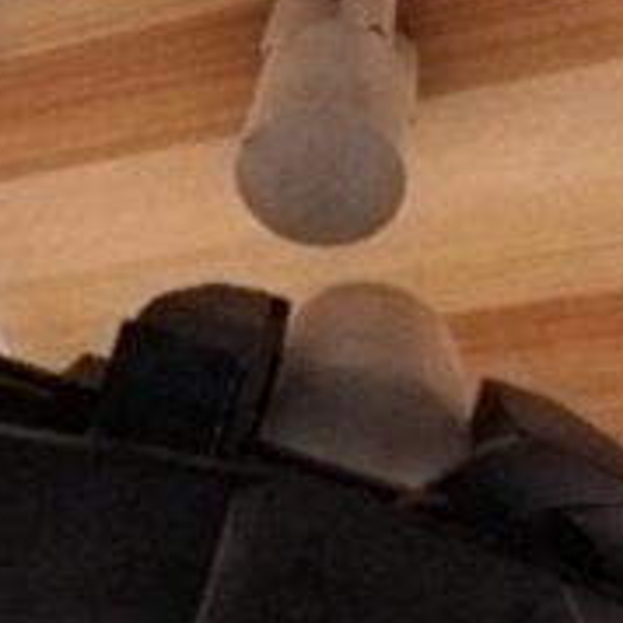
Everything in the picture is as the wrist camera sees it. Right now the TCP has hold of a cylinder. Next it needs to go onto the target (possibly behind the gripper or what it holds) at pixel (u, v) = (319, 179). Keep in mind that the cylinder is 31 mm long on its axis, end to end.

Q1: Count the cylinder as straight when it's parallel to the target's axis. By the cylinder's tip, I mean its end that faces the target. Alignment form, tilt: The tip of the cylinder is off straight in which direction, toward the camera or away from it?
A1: The tip is off straight by 19° away from the camera.

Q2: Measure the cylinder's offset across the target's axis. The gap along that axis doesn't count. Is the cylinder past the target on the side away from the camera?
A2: Yes

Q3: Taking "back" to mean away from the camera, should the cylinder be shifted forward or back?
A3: forward

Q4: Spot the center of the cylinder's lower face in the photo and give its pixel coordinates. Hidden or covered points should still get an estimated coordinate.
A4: (367, 367)

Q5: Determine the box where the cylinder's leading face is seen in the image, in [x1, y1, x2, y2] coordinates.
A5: [275, 279, 461, 453]

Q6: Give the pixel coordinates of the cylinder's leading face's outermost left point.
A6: (275, 353)

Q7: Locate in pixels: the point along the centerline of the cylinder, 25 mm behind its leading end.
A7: (360, 451)

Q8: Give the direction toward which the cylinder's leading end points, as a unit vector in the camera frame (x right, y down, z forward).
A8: [0.12, -0.17, 0.98]

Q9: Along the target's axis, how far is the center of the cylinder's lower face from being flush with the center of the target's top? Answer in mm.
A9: 23 mm

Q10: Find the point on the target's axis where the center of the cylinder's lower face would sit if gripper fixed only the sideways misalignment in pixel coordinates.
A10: (303, 267)

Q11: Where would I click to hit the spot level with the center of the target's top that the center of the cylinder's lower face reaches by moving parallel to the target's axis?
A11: (376, 273)
